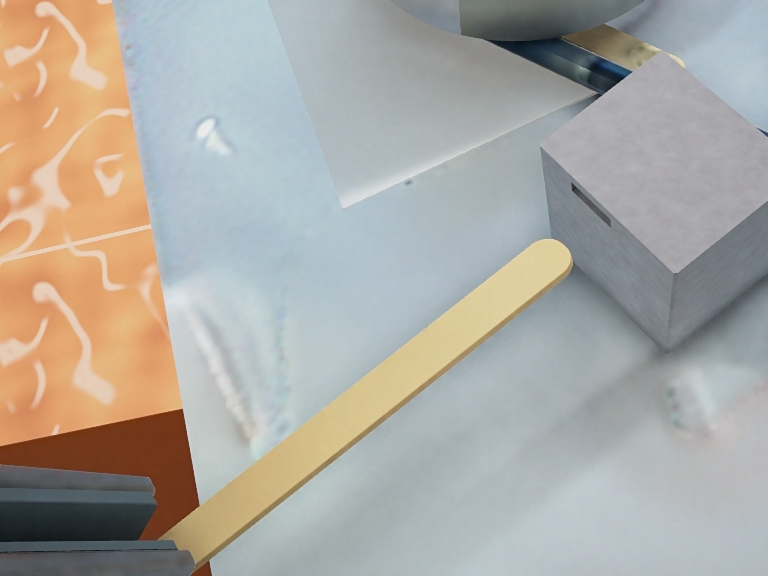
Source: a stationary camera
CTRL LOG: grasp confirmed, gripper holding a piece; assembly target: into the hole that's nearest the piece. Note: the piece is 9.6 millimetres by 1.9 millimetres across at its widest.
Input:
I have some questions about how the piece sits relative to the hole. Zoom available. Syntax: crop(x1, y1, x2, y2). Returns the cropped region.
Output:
crop(460, 120, 720, 380)
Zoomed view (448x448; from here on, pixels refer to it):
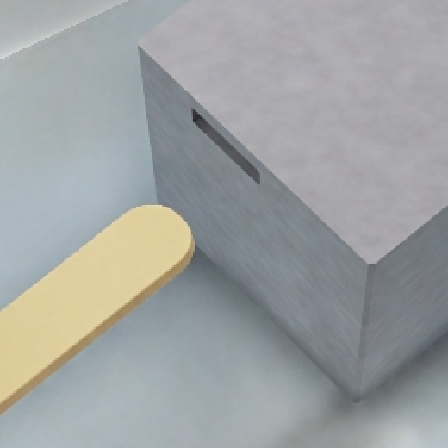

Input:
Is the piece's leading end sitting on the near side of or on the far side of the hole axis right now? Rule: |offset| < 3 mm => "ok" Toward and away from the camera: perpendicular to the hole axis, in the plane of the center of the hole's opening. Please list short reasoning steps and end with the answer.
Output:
Leading end at (180, 219), hole at (225, 146)
Gap along the axis ≈ 9.3 mm
Pushed straight in, it lands at (246, 168)
Its miss has a component of 2.4 px to the near side
Scale that way ≈ 2.79 px/mm
Offset = 2.4 / 2.79 = 0.9 mm
Answer: ok

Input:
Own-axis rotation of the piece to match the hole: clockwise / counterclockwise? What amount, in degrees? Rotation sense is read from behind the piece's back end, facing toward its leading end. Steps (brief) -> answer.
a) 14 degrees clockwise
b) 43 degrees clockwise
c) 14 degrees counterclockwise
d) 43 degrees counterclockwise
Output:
Across its leading end, its midline runs from (159, 201) to (203, 239)
Matched to the hole, that would run from (158, 196) to (204, 243)
So it's rolled about 14° counterclockwise
Answer: a

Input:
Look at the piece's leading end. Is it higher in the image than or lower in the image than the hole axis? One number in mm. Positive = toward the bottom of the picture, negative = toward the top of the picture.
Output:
3.3

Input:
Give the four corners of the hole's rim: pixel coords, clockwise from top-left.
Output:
(191, 106), (259, 171), (259, 186), (192, 121)

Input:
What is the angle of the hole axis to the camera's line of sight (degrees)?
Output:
73 degrees

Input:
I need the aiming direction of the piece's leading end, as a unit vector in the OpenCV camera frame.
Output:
[0.79, -0.61, 0.08]
